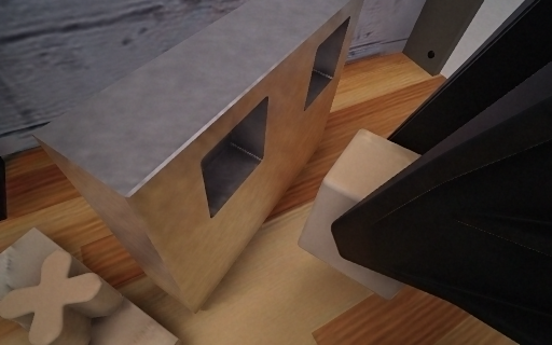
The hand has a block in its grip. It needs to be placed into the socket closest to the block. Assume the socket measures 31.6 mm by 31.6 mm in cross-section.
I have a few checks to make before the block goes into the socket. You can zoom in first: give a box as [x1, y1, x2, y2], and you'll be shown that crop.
[180, 30, 430, 280]
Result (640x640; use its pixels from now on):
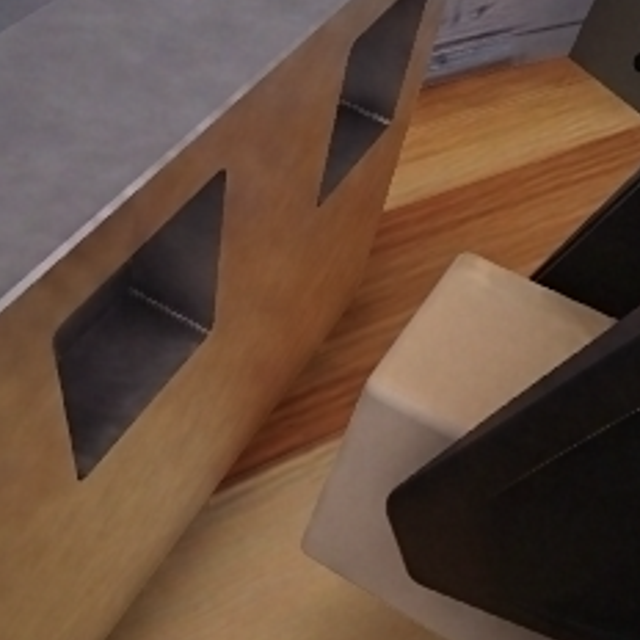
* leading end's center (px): (378, 398)
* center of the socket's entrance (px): (150, 331)
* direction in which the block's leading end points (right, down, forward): [-0.85, -0.46, 0.26]
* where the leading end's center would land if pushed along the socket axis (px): (186, 295)
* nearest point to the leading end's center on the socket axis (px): (349, 443)
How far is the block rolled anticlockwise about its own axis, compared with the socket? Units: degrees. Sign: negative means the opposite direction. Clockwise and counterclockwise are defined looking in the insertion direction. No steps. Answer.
-11.7
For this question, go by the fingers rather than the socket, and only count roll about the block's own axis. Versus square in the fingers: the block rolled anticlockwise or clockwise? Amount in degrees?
clockwise, 5.7°
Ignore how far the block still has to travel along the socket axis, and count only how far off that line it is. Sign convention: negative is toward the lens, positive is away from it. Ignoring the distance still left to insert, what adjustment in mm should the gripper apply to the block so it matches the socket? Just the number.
-5.1
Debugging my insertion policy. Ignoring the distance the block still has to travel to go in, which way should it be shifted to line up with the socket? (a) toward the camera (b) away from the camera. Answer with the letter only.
a
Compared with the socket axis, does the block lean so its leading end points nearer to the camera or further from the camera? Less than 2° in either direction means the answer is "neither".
neither
